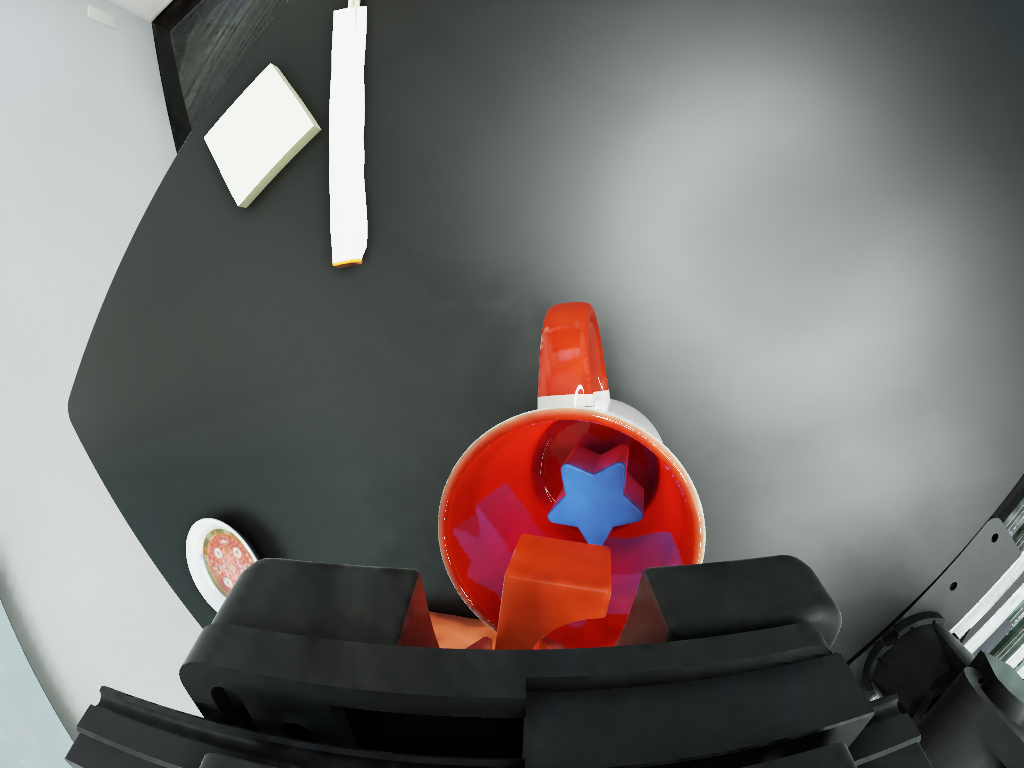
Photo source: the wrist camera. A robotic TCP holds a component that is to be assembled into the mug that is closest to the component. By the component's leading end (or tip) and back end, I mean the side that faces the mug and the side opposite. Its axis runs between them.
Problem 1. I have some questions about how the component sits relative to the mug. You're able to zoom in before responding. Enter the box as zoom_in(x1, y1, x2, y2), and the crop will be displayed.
zoom_in(310, 200, 830, 720)
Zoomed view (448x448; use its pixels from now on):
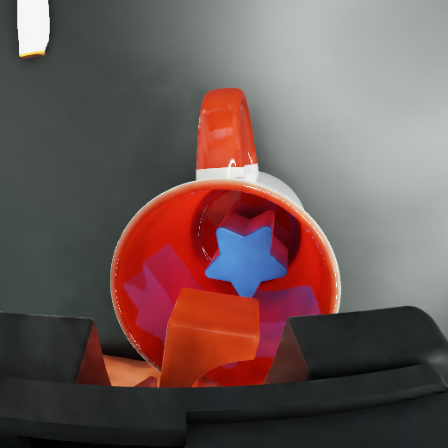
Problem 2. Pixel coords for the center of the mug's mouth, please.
(220, 297)
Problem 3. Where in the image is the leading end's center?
(208, 358)
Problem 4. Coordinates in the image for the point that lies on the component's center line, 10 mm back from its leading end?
(206, 372)
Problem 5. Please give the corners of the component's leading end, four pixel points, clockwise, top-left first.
(181, 285), (259, 297), (232, 420), (164, 408)
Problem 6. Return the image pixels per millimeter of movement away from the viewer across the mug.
2.4
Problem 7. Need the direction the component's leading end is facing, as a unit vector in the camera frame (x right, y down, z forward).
[0.17, -0.11, 0.98]
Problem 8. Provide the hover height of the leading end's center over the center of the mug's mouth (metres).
0.0020
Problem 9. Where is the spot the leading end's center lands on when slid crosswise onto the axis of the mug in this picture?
(219, 299)
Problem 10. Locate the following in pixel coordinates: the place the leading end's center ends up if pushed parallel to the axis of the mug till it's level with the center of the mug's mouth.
(209, 356)
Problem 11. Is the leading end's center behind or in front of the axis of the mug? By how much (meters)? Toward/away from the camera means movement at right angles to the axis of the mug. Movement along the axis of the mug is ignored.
0.0265 m behind
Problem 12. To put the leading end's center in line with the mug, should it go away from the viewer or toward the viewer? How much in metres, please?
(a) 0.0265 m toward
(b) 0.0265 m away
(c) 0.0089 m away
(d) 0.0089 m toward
a
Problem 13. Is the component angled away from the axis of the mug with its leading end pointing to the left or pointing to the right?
Left
